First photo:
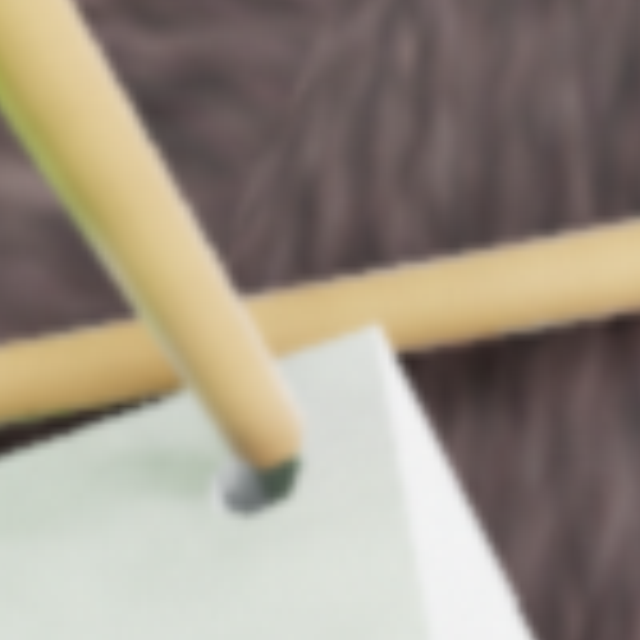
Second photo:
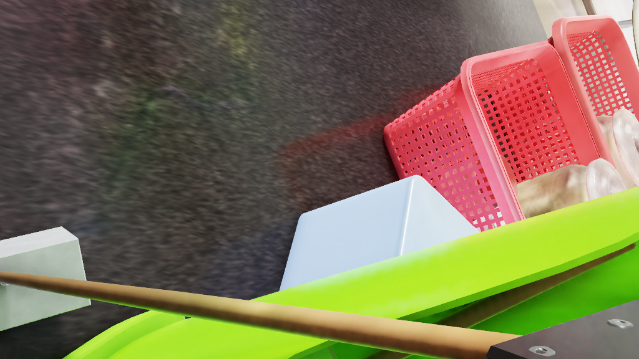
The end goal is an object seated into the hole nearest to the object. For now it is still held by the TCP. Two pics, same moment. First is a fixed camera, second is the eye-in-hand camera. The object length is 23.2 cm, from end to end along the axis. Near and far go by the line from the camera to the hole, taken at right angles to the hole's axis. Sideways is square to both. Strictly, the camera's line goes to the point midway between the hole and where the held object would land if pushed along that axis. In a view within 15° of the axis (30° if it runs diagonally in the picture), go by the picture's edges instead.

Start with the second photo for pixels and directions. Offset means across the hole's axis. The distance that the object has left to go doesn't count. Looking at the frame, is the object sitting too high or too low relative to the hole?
Too high
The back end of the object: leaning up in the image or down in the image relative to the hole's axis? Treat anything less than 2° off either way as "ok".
Up
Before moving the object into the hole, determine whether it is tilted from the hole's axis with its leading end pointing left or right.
Left
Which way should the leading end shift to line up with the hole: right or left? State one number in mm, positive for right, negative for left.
1.5
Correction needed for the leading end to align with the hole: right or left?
Right
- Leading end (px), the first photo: (267,432)
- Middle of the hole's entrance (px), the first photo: (255,478)
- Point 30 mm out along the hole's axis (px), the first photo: (45,89)
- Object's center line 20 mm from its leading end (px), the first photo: (166,268)
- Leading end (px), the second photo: (1,276)
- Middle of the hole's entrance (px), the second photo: (5,278)
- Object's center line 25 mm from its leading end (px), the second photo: (35,281)
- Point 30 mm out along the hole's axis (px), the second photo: (18,297)
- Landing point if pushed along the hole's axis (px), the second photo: (1,275)
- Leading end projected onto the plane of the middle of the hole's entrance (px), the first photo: (278,453)
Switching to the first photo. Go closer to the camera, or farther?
Closer.
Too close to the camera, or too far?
Too far.
